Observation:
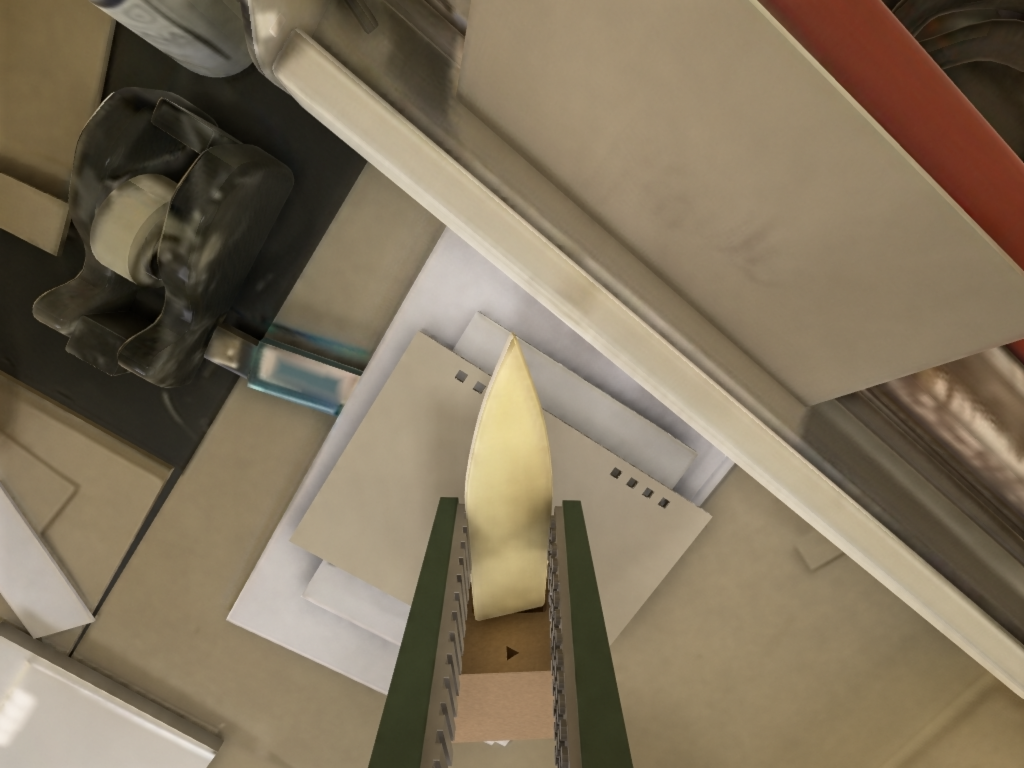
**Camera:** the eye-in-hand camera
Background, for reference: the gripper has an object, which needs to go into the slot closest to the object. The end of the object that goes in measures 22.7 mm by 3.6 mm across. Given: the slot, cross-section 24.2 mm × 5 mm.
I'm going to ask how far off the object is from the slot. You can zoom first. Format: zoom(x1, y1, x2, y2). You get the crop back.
zoom(370, 340, 680, 650)
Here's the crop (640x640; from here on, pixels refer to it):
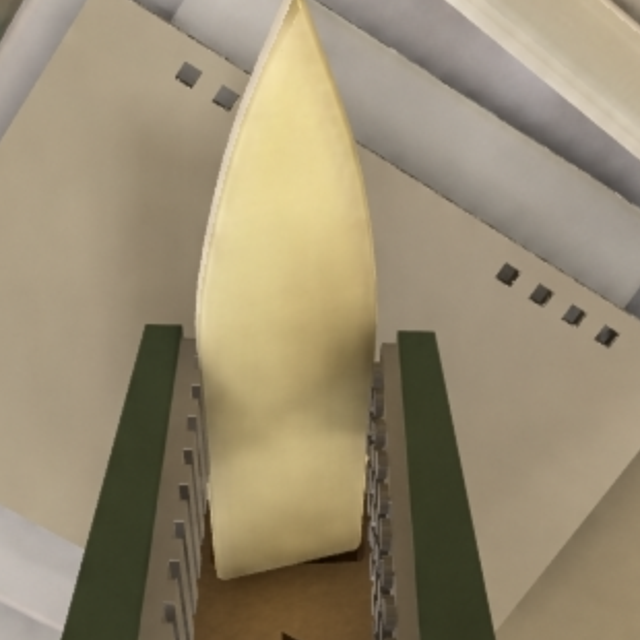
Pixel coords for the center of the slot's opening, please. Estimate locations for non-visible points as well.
[287, 549]
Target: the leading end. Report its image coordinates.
[288, 556]
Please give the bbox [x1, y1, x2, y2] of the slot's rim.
[209, 532, 366, 567]
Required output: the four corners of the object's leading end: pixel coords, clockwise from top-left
[214, 562], [354, 529], [361, 551], [218, 585]
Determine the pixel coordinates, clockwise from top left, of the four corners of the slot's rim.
[211, 538], [363, 532], [366, 561], [209, 567]
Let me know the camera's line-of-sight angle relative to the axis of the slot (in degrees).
34.1
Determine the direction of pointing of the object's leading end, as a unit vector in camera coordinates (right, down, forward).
[0.00, 0.83, 0.56]
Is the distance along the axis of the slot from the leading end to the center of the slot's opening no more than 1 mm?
yes
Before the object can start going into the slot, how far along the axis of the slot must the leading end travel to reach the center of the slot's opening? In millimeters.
0.6 mm
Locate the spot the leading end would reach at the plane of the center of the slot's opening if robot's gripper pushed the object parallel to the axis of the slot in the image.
[288, 559]
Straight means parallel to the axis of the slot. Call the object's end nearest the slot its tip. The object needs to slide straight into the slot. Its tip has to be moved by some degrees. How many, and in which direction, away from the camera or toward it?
3.5 degrees, toward the camera.
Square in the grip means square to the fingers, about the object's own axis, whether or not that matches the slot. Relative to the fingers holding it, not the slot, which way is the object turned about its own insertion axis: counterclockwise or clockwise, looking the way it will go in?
Counterclockwise
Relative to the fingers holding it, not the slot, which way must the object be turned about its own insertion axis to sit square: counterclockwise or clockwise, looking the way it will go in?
Clockwise
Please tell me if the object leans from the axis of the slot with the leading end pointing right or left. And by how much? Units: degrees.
1.0° left
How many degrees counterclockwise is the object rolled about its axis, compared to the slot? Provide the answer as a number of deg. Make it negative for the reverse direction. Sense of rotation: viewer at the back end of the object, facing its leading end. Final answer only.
12.1
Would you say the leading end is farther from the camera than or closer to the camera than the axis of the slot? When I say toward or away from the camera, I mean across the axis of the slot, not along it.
closer
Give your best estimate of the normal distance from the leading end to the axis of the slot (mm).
1.6
